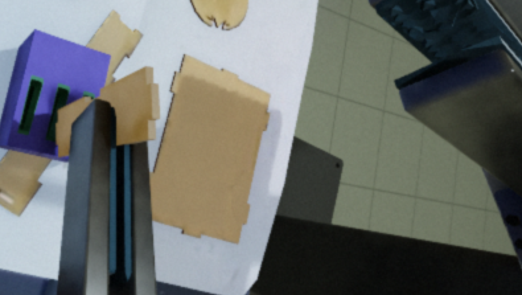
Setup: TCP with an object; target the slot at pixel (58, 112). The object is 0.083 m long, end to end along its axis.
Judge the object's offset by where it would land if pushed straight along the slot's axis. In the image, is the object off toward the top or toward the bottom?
Bottom

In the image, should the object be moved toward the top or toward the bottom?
Top

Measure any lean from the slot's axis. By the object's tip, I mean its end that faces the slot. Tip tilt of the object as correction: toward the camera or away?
As correction, the tip should be tilted 3° away from the camera.

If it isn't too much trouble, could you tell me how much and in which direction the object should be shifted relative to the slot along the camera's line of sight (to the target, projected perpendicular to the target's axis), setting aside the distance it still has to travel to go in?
2.8 mm away from the camera

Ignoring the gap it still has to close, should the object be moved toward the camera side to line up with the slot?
No

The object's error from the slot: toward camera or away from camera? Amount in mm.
Toward camera, 2.8 mm.

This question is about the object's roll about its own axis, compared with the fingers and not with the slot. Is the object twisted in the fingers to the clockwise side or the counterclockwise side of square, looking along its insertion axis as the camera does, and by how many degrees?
the counterclockwise side, 12 degrees

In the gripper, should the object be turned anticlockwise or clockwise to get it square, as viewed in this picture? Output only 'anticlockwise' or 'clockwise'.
clockwise

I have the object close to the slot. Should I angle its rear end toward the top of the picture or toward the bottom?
Bottom
